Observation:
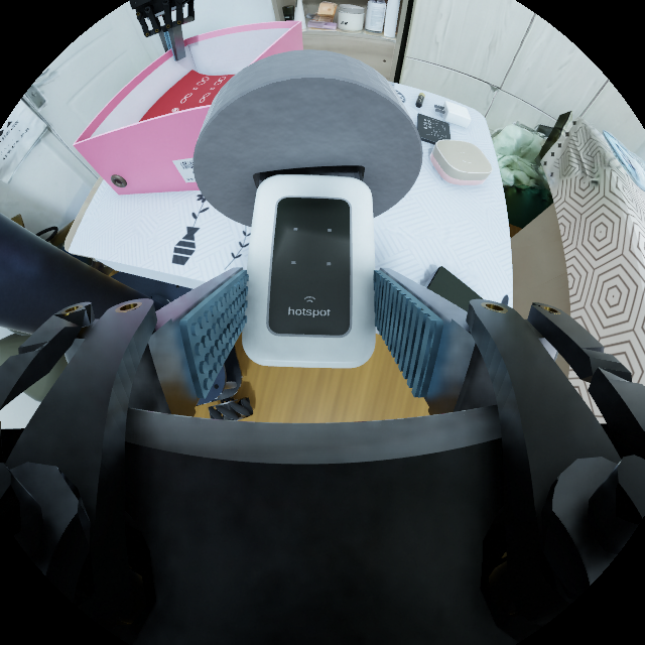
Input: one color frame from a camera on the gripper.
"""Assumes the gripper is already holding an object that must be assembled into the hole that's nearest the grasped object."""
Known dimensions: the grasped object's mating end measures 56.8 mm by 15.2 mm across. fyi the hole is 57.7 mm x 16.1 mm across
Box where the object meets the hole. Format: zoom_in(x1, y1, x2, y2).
zoom_in(200, 90, 470, 360)
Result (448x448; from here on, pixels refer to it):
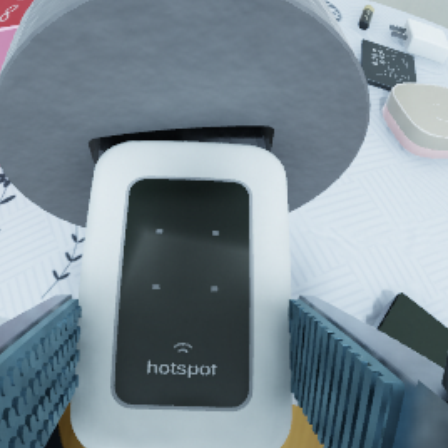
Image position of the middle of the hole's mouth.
[181, 145]
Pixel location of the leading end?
[191, 151]
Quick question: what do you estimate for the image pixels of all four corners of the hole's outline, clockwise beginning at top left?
[86, 139], [275, 125], [269, 158], [96, 171]
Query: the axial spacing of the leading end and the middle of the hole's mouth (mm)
2.7
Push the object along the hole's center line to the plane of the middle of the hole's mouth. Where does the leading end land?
[190, 145]
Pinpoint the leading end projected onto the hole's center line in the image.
[182, 151]
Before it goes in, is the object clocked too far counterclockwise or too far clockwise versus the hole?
clockwise
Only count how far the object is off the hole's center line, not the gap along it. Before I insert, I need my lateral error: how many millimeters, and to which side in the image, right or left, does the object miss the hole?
2.8 mm, right
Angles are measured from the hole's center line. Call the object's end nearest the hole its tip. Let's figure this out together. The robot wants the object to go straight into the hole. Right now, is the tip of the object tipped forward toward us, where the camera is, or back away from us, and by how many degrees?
Forward toward us, 6 degrees.
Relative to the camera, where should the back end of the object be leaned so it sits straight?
Toward the camera
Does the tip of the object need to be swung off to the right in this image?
No.
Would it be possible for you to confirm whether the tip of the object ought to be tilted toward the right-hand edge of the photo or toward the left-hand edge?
It ought to be tilted toward the left-hand edge.
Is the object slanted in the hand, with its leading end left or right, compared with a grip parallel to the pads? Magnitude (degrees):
2° right
